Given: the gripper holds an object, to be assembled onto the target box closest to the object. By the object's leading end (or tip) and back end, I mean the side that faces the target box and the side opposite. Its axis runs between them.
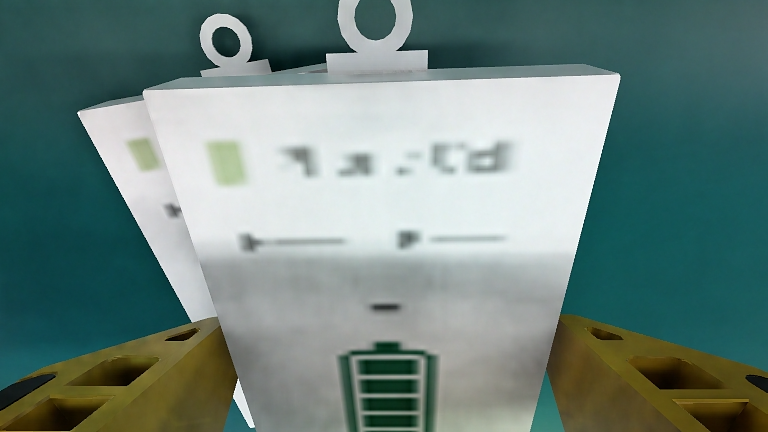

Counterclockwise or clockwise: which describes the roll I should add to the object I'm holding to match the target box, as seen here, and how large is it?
Counterclockwise, 7°.
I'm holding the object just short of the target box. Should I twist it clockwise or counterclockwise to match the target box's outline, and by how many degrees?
Counterclockwise, 7 degrees.
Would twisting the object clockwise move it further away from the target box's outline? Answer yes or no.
Yes
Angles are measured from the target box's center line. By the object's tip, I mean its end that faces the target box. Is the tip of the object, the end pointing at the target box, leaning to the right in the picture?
Yes
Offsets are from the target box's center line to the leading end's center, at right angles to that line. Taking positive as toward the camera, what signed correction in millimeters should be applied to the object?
-8.5 mm
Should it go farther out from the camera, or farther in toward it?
Farther out from the camera, 8.5 mm.
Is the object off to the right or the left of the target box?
It's off to the right.
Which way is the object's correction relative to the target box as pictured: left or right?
Left
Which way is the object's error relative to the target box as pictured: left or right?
Right
